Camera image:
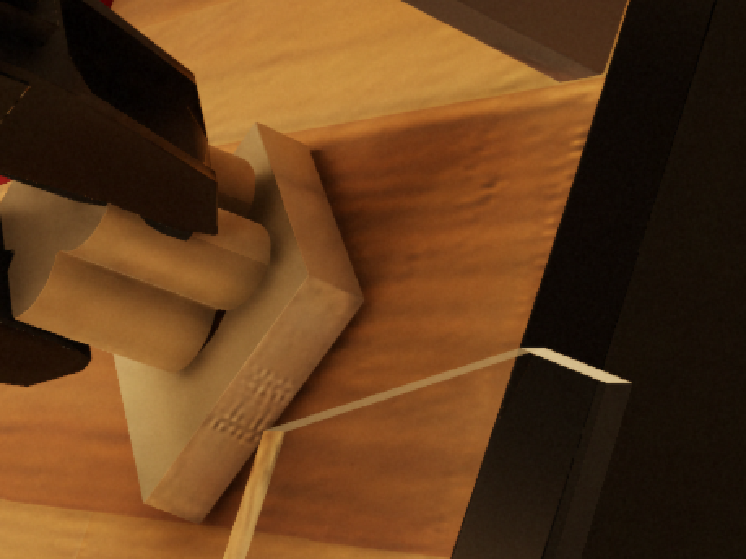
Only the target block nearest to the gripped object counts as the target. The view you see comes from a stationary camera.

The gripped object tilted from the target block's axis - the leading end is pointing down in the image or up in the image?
up
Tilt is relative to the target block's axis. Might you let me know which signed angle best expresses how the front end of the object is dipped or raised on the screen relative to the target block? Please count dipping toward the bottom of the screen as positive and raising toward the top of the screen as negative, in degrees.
-3°
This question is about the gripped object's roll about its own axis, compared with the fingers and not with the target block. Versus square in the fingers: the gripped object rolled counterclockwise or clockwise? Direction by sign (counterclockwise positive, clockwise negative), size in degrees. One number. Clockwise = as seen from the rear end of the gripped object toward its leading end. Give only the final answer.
+1
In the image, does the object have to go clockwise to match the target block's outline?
No.
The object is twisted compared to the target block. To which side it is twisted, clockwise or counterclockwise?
Clockwise
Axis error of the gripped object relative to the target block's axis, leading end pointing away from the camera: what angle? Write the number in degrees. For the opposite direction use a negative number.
+7
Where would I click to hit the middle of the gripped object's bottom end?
(208, 266)
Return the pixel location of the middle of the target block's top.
(201, 306)
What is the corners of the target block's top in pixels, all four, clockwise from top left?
(256, 113), (308, 273), (142, 511), (108, 334)
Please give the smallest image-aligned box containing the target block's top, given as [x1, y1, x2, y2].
[108, 113, 308, 511]
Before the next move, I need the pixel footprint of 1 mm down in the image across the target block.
7.1
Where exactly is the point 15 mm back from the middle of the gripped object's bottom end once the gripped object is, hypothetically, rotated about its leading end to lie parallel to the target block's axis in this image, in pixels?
(116, 225)
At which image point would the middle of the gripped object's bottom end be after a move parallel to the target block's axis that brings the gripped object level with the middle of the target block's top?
(221, 272)
